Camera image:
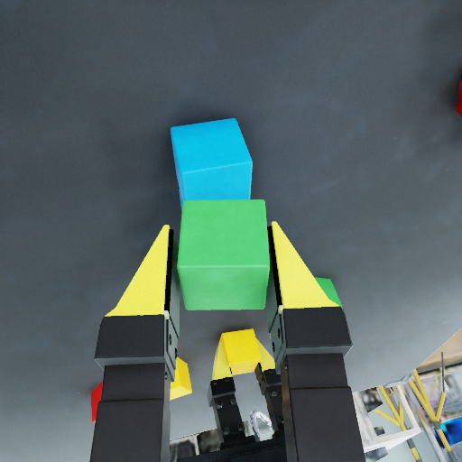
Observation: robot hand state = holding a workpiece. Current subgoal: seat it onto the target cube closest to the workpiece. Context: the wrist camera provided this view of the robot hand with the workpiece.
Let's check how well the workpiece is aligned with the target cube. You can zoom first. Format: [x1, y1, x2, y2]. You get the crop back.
[90, 60, 340, 310]
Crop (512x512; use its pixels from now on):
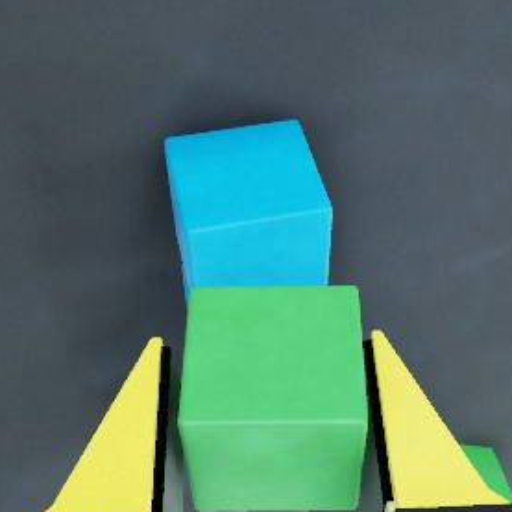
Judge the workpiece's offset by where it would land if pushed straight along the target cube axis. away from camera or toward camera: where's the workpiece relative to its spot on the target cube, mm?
toward camera, 5 mm
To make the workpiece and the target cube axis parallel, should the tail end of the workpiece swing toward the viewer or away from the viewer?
away
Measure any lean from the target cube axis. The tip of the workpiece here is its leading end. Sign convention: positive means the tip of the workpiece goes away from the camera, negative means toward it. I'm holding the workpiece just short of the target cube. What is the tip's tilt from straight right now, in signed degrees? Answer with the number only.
4
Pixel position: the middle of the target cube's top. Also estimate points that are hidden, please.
(261, 272)
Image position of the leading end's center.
(275, 336)
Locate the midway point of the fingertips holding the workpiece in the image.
(275, 362)
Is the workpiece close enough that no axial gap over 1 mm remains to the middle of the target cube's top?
no
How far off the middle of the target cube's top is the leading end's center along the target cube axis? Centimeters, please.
2.1 cm
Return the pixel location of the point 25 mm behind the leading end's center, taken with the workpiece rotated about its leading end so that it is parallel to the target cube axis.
(307, 446)
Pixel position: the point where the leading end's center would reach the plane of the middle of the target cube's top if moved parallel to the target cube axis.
(252, 257)
